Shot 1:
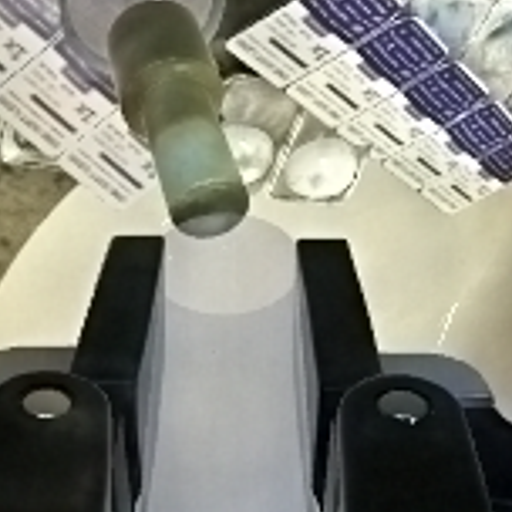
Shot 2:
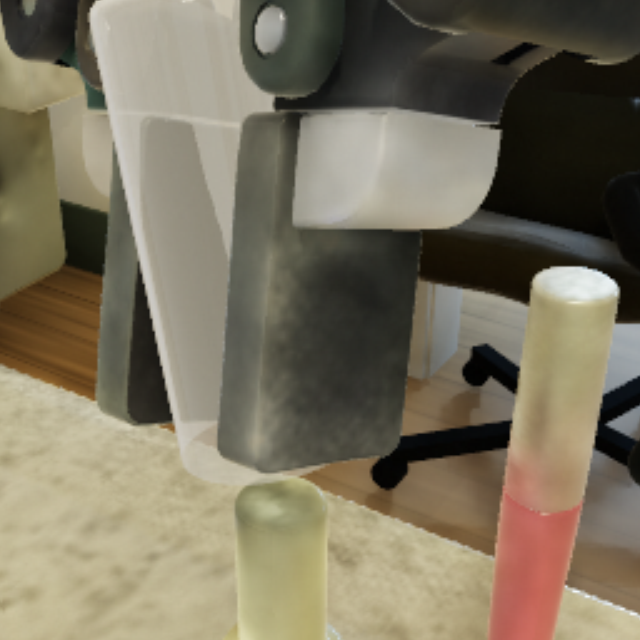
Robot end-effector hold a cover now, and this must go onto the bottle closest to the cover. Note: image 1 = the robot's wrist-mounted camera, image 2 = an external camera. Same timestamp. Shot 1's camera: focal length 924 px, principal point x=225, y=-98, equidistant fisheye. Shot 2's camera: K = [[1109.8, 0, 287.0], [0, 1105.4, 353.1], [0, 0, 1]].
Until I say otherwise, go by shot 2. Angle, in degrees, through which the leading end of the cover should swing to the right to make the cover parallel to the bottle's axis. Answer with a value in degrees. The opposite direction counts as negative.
-8
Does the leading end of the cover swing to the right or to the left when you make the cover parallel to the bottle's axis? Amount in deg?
left, 8°
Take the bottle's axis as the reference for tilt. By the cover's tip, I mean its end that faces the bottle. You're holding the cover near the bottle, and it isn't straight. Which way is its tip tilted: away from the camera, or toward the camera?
toward
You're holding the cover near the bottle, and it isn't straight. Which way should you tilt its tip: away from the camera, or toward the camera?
away
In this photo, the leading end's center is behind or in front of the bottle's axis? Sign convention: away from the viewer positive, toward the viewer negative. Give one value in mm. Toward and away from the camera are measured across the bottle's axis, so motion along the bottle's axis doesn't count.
-1.0
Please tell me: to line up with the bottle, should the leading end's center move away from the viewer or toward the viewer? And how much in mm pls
away, 1.0 mm
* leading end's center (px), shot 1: x=225, y=266
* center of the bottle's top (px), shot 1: x=211, y=212
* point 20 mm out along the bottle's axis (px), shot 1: x=246, y=312
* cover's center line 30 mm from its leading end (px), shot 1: x=226, y=444
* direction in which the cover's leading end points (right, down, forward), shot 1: [0.00, -0.40, 0.91]
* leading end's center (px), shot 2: x=267, y=443
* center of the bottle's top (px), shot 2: x=280, y=499
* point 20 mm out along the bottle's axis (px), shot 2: x=279, y=367
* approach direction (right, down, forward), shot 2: [0.00, 0.86, 0.52]
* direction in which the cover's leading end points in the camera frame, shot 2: [0.15, 0.92, 0.35]
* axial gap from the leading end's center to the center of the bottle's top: 9.5 mm
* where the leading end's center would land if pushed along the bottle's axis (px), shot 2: x=268, y=504
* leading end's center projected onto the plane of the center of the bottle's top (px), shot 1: x=210, y=221
